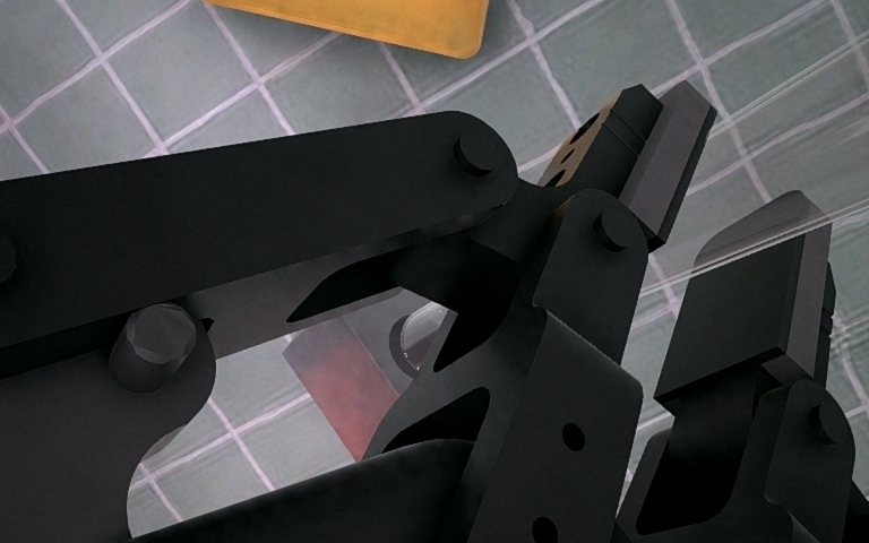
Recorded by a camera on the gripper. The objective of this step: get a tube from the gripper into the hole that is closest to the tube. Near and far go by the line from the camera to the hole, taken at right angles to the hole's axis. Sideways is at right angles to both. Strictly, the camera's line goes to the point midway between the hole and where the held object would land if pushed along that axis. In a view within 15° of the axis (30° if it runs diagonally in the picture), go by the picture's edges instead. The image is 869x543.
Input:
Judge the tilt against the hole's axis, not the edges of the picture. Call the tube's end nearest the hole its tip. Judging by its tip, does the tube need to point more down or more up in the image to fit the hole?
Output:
down

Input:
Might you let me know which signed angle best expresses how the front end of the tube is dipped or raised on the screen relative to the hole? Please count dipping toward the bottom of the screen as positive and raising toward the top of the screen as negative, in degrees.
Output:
-4°

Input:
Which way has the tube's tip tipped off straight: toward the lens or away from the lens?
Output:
Away from the lens, by 12°.

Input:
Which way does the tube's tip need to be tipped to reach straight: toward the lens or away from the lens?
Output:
Toward the lens, by 12°.

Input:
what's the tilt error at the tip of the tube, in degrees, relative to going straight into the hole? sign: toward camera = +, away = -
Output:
-12°

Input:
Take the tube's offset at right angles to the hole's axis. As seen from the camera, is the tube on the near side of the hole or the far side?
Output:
far

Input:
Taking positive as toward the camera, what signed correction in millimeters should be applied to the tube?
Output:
+1.5 mm
